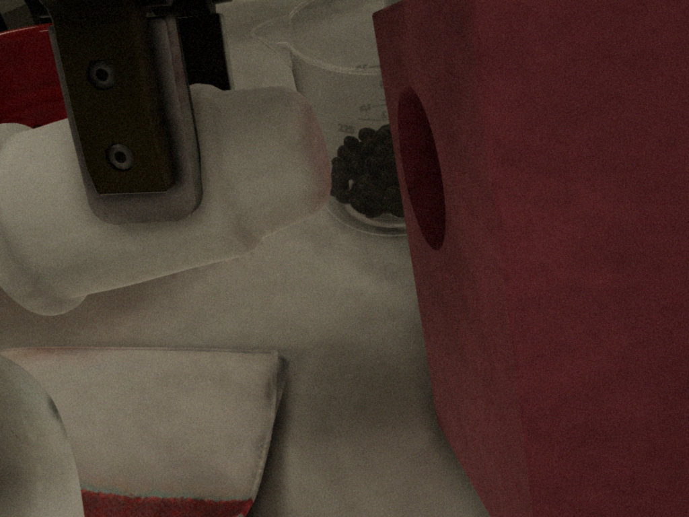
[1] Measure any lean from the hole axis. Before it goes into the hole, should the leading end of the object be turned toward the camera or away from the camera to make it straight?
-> away

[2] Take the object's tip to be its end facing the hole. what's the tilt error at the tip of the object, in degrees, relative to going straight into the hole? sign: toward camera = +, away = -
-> +14°

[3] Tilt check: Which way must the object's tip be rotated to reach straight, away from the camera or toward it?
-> The tip must be rotated 14° away from the camera.

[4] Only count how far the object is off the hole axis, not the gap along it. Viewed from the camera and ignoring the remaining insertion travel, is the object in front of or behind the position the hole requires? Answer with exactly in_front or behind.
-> in_front

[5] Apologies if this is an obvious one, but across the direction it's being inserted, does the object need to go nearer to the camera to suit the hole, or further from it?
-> further

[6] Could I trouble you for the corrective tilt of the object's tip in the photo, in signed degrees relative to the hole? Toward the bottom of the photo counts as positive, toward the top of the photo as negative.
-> +3°

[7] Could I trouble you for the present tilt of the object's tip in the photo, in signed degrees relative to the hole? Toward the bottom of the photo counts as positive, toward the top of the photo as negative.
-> -3°

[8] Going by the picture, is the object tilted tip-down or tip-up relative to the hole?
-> tip-up

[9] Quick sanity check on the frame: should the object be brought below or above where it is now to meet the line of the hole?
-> Below
